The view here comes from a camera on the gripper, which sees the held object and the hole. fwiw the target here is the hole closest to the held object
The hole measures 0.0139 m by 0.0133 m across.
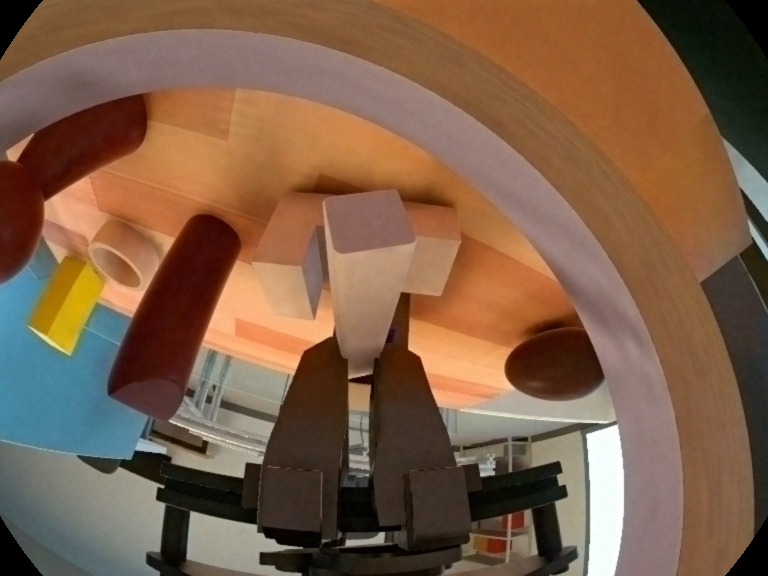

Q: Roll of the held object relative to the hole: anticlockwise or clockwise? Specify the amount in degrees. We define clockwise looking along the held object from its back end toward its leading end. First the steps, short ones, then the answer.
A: Across its leading end, its midline runs from (341,365) to (372,358)
Matched to the hole, that would run from (340,359) to (373,364)
So it's rolled about 20° anticlockwise
=> 20° anticlockwise

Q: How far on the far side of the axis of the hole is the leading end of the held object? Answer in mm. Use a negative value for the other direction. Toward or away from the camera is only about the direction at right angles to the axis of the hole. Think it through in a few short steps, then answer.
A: Leading end at (357,362), hole at (375,343)
Gap along the axis ≈ 2.9 mm
Pushed straight in, it lands at (356,365)
Its miss has a component of 24.9 px nearer to the camera
Scale that way ≈ 2.66 px/mm
Offset = 24.9 / 2.66 = 9.4 mm
=> -9.4

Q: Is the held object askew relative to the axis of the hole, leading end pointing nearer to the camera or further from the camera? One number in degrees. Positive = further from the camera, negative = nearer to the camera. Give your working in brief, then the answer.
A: If it were straight, the held object would be seen about 22° from end-on
It's seen about 15° from end-on
Its back end leans 22 - 15 = 7° nearer to the camera, so its leading end points further from the camera
=> +7

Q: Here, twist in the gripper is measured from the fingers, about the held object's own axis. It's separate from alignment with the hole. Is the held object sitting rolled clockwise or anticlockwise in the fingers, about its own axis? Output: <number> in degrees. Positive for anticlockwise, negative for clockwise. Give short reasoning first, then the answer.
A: Across its leading end, its midline runs from (341,365) to (372,358)
Square in the fingers, that would run from (340,361) to (373,362)
So it's rolled about 14° anticlockwise
=> +14
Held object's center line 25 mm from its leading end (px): (358,336)
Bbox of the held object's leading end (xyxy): [337, 344, 376, 380]
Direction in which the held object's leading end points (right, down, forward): [-0.10, 0.48, 0.87]
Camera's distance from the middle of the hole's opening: 10.8 cm
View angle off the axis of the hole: 26°
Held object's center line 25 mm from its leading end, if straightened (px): (360,326)
